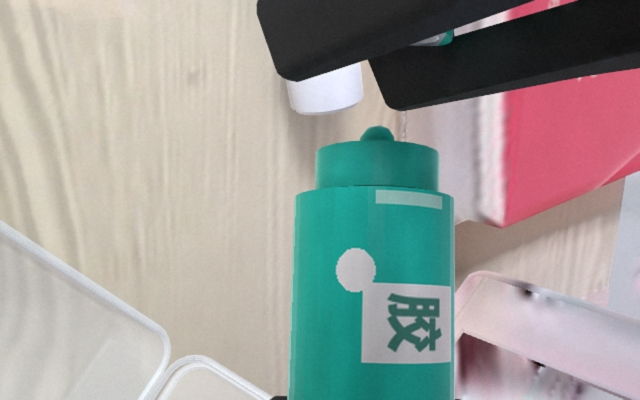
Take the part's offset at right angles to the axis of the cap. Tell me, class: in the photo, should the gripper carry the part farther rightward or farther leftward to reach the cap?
It should carry it farther leftward.
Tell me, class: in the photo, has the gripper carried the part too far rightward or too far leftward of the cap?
It has carried it too far rightward.
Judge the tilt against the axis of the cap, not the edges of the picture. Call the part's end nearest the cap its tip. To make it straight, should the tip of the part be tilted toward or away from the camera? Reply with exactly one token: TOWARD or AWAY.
TOWARD
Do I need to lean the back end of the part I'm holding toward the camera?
No.
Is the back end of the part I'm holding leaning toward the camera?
Yes.
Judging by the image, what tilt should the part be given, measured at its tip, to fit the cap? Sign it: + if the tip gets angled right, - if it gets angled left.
10°
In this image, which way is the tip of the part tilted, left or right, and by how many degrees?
Left, 10 degrees
